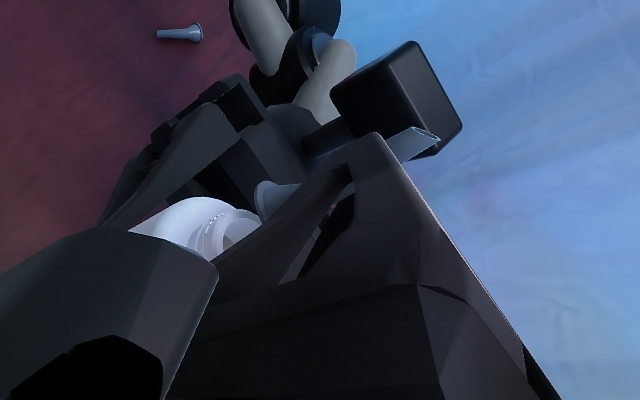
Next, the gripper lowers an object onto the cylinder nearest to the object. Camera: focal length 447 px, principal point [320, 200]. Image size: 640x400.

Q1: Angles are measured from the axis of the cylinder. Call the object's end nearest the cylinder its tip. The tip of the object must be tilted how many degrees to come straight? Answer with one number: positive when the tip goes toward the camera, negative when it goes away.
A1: -14°

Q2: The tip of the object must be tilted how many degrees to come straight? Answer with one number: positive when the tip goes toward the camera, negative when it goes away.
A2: -14°

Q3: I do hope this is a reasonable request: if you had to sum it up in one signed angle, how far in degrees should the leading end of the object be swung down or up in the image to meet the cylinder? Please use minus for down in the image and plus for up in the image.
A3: +6°

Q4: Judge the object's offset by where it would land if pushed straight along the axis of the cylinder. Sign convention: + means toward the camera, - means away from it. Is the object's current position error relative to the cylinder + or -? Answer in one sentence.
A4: The error is -.

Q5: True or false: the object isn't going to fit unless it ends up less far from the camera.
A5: True

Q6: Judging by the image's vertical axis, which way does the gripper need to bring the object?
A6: Down

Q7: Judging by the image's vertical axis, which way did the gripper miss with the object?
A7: Up
